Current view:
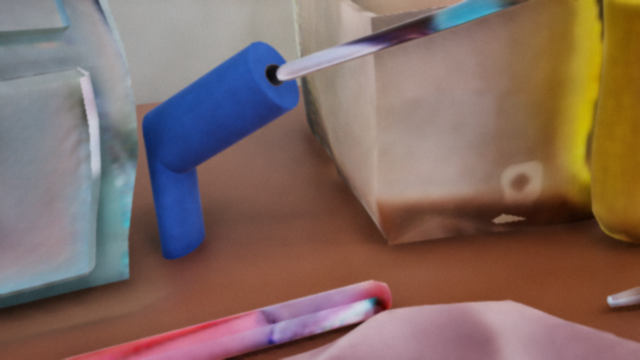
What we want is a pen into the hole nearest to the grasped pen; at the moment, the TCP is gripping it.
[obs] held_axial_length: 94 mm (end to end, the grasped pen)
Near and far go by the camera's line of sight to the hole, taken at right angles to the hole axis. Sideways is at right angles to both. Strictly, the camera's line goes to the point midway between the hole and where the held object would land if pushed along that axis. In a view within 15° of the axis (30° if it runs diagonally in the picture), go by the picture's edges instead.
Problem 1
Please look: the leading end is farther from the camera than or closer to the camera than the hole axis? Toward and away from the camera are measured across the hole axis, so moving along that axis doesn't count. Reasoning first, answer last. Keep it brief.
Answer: Leading end at (280, 74), hole at (275, 74)
Gap along the axis ≈ 3.4 mm
Pushed straight in, it lands at (270, 80)
Its miss has a component of 6.9 px closer to the camera
Scale that way ≈ 1.72 px/mm
Offset = 6.9 / 1.72 = 4.0 mm
So: Closer
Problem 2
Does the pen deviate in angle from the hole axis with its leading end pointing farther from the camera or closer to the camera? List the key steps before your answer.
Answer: If it were straight, the pen would be seen about 64° from end-on
It's seen about 69° from end-on
Its tail end leans 69 - 64 = 5° farther from the camera, so its leading end points closer to the camera
So: Closer
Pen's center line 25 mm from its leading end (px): (369, 43)
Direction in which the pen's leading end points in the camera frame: [-0.90, 0.27, 0.35]
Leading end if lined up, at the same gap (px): (284, 68)
